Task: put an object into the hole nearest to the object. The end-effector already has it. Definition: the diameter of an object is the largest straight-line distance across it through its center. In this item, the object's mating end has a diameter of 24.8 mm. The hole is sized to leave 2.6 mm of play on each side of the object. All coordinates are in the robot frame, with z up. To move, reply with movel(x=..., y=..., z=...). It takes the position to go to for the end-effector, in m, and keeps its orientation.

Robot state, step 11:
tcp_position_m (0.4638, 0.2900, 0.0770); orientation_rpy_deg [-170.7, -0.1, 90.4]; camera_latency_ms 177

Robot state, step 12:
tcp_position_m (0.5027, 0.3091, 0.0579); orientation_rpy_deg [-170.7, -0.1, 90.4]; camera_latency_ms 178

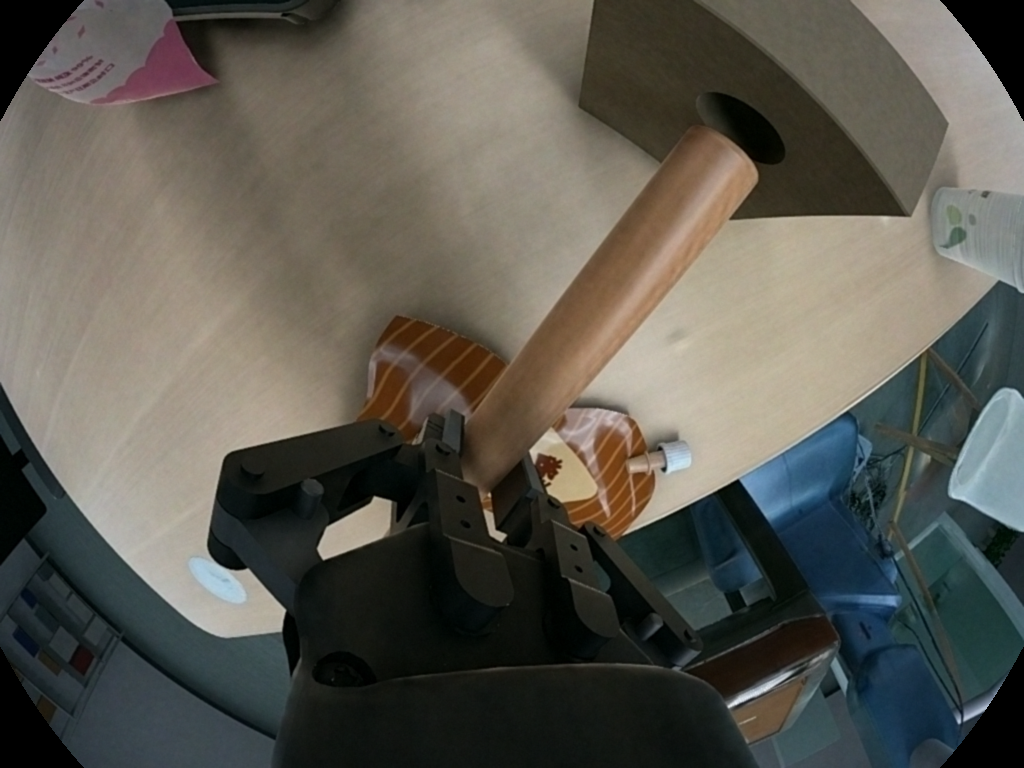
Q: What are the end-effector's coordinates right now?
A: (0.5027, 0.3091, 0.0579)
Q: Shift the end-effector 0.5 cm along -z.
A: movel(x=0.5027, y=0.3091, z=0.0529)
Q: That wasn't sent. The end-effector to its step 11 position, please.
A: movel(x=0.4638, y=0.2900, z=0.0770)
